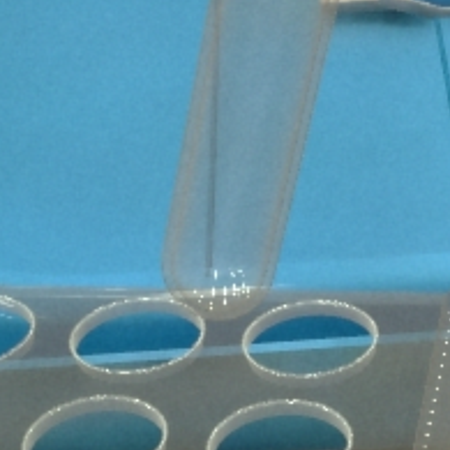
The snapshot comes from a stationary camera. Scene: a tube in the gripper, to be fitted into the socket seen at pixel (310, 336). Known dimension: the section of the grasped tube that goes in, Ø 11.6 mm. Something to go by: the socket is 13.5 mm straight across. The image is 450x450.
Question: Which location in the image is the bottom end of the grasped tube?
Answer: (208, 309)
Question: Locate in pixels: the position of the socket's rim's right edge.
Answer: (374, 328)
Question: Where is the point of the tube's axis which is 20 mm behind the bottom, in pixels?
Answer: (243, 144)
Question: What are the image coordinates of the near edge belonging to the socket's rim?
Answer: (316, 372)
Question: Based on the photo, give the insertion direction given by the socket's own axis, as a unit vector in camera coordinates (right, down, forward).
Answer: [0.04, 0.79, 0.61]
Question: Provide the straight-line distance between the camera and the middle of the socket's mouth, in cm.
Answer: 22.1 cm
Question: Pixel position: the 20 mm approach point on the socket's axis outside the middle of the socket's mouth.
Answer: (291, 172)
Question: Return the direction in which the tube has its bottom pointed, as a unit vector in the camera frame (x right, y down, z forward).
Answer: [-0.25, 0.77, 0.59]
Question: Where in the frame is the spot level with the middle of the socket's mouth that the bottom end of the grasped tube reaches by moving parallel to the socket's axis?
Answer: (215, 356)
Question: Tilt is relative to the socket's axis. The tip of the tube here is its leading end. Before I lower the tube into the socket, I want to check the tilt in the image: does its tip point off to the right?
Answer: No
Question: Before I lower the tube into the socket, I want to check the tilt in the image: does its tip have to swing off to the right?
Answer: Yes
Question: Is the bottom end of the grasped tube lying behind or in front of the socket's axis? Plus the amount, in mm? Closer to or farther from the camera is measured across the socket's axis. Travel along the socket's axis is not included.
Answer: 1.5 mm in front
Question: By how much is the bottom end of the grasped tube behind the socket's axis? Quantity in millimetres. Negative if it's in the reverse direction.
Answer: -1.5
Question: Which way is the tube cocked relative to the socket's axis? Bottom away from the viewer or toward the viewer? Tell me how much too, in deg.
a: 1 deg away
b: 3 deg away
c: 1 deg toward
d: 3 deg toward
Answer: b
